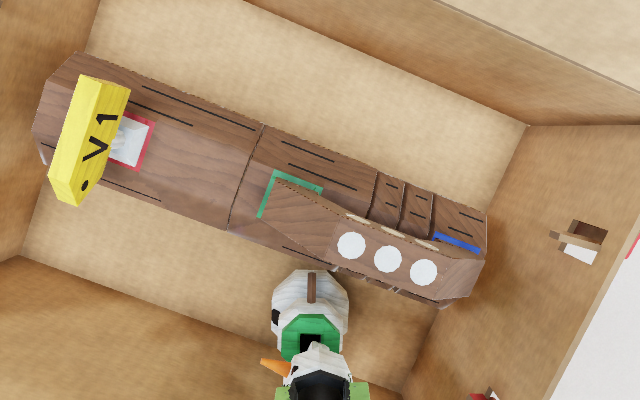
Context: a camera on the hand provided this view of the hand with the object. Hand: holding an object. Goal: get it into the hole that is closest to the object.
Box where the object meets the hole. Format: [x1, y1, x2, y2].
[260, 300, 360, 400]
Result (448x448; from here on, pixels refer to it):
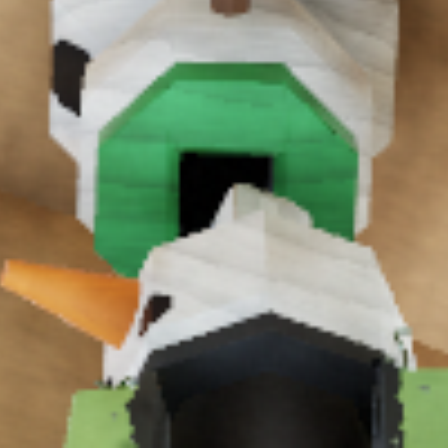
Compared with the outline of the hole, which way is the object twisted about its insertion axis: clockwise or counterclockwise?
It's twisted clockwise.
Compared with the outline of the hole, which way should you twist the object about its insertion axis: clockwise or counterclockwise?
Twist it counterclockwise.
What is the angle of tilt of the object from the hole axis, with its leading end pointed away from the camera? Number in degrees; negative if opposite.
-9
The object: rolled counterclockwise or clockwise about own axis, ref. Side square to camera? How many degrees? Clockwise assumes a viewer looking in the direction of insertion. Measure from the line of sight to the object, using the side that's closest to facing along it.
26° clockwise
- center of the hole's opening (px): [226, 204]
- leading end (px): [253, 213]
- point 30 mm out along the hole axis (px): [229, 387]
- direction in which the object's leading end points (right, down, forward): [-0.04, -0.31, 0.95]
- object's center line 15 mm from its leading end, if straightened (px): [257, 300]
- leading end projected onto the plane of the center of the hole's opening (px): [252, 195]
